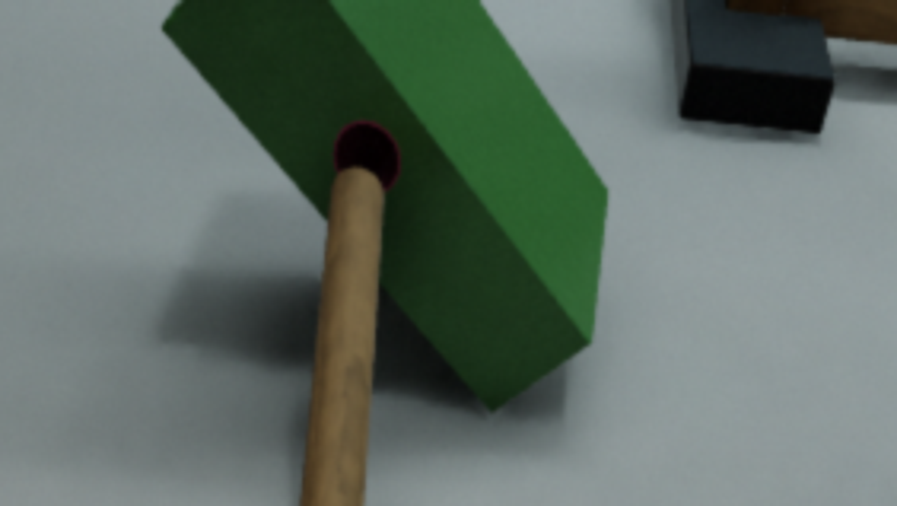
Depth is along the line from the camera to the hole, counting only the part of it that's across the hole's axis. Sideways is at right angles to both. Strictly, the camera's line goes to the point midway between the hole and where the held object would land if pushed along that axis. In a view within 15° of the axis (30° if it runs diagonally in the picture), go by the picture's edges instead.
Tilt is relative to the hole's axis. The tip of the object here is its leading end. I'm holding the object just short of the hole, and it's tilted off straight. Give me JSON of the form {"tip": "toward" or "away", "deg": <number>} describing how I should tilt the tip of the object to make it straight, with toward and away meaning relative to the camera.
{"tip": "away", "deg": 3}
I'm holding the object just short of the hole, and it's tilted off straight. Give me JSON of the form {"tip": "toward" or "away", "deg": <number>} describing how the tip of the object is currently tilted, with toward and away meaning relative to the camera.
{"tip": "toward", "deg": 3}
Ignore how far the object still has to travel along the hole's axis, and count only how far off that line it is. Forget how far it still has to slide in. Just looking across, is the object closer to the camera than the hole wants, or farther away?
farther away
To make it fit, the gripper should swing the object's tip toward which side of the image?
Right
